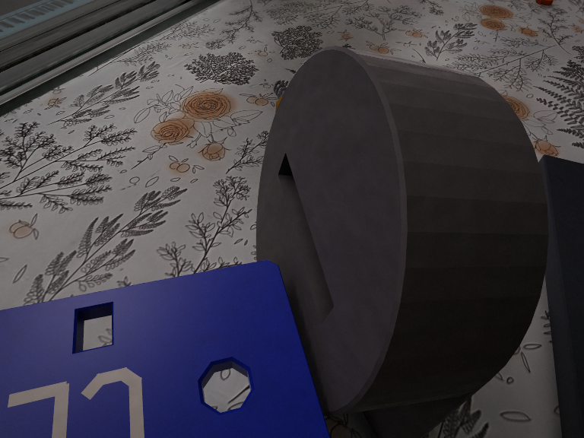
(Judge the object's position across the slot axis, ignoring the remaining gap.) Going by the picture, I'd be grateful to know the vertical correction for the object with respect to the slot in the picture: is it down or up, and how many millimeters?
Up, 34.9 mm
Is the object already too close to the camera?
Yes
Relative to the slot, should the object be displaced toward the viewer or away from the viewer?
Away from the viewer
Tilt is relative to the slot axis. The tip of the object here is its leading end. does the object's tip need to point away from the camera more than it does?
yes
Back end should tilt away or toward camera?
toward
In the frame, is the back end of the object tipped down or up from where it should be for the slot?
down
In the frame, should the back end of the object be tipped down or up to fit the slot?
up
